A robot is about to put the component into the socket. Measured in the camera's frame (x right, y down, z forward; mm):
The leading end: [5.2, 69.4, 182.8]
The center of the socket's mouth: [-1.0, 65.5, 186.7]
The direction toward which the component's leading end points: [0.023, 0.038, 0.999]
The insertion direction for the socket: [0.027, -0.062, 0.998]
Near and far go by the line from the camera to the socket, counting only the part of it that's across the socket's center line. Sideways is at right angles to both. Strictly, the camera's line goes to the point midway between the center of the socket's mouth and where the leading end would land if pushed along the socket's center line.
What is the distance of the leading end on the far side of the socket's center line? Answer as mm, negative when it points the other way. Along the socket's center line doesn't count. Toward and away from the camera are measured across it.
3.4

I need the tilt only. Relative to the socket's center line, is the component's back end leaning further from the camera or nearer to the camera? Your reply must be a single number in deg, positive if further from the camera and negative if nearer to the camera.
-6

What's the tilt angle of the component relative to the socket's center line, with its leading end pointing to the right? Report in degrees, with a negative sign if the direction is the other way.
0

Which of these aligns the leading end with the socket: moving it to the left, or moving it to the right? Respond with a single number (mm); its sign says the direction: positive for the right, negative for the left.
-6.5
